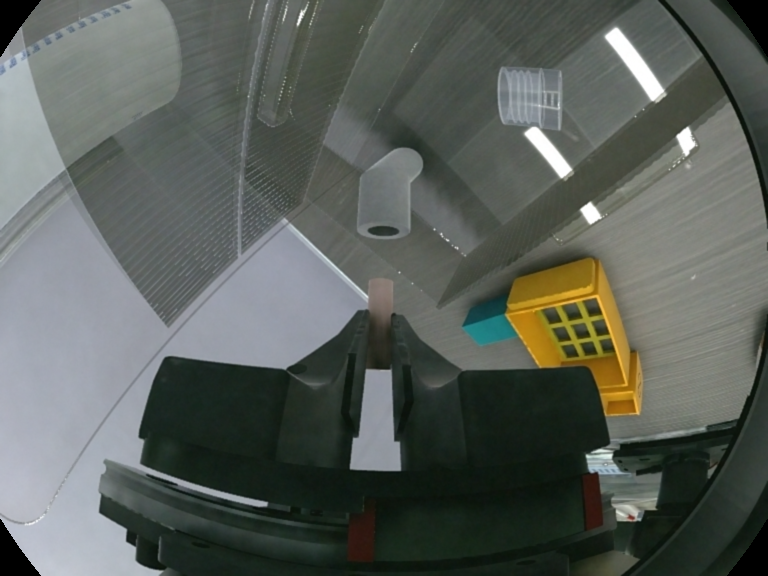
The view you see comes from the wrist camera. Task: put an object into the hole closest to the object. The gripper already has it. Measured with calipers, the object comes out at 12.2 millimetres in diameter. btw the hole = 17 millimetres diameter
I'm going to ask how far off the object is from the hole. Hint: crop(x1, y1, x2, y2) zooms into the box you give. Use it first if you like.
crop(260, 180, 480, 400)
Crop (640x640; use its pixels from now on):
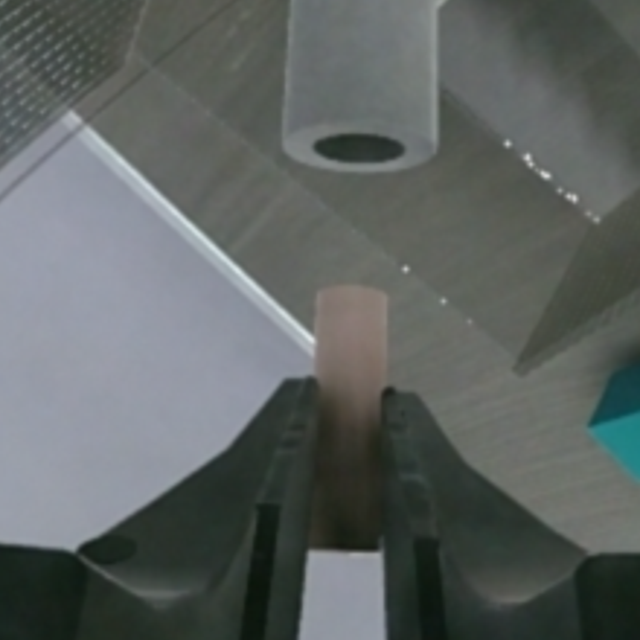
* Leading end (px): (352, 296)
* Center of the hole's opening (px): (359, 149)
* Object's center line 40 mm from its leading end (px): (343, 528)
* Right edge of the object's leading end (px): (387, 297)
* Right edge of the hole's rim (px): (406, 151)
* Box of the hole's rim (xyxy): [312, 133, 406, 163]
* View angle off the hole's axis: 71°
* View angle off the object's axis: 72°
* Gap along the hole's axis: 27.0 mm
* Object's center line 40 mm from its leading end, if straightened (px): (344, 528)
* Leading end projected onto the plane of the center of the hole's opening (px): (356, 148)

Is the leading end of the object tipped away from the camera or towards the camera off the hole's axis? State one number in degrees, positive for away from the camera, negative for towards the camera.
+8

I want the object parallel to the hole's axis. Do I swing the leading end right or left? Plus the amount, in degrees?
0°
